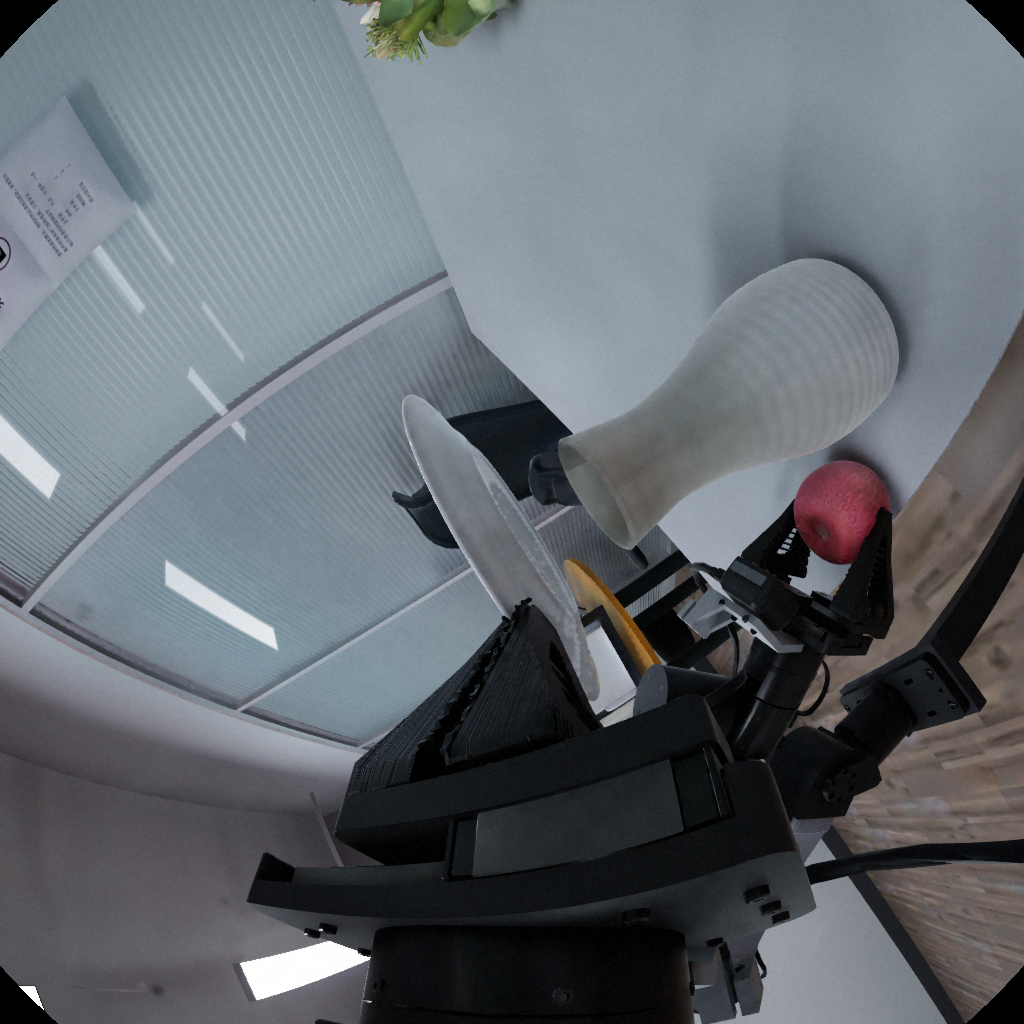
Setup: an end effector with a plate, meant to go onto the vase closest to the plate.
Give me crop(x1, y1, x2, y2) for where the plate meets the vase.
crop(400, 370, 680, 650)
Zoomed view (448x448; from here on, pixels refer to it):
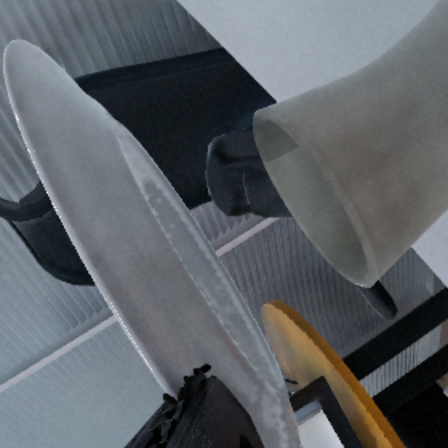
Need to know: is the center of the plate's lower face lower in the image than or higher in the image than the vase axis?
Higher
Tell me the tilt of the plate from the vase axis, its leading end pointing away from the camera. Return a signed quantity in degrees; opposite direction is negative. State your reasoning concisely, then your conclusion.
If it were straight, the plate would be seen about 85° from end-on
It's seen about 96° from end-on
Its tail end leans 96 - 85 = 11° away from the camera, so its leading end points toward the camera
Final answer: -11
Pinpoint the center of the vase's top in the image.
[309, 201]
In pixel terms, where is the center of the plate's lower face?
[203, 259]
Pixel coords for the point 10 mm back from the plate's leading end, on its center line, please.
[173, 278]
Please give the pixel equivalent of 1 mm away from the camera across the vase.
0.8
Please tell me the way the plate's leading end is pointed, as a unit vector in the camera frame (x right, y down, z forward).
[0.84, -0.53, -0.11]
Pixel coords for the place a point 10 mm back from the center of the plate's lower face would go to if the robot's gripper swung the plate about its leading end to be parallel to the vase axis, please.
[173, 278]
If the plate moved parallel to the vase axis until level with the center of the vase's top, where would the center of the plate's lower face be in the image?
[303, 194]
